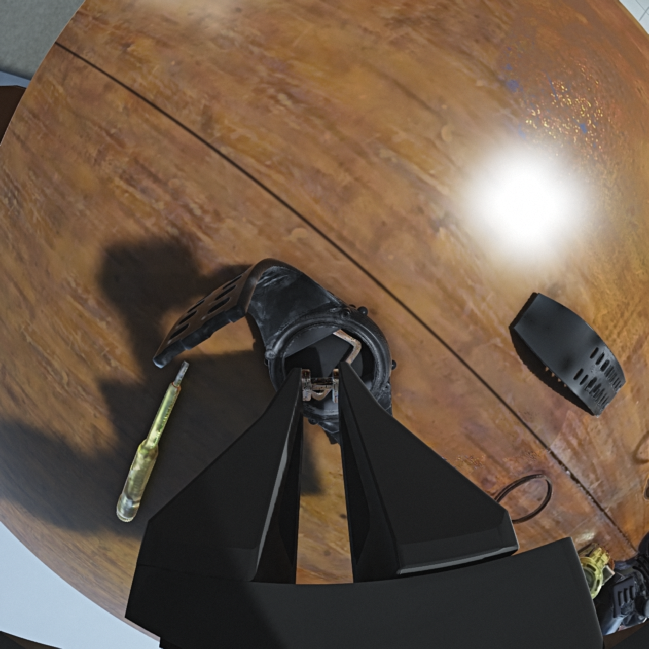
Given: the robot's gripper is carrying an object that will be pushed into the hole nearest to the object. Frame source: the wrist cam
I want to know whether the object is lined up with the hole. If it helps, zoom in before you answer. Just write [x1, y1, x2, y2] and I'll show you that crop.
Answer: [210, 260, 420, 470]
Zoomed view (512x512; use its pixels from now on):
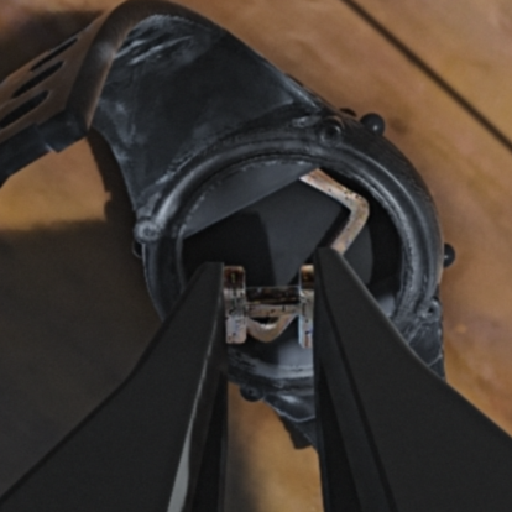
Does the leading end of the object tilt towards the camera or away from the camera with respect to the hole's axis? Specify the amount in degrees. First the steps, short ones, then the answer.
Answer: If it were straight, the object would be seen about 27° from end-on
It's seen about 46° from end-on
Its rear end leans 46 - 27 = 19° away from the camera, so its leading end points towards the camera
Answer: towards, 19 deg
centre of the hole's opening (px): (288, 273)
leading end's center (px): (272, 298)
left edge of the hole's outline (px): (173, 250)
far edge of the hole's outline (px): (268, 371)
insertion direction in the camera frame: [0.09, -0.28, 0.96]
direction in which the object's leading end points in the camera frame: [-0.01, -0.59, 0.81]
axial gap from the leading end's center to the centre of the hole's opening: 9.5 mm
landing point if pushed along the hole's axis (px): (278, 271)
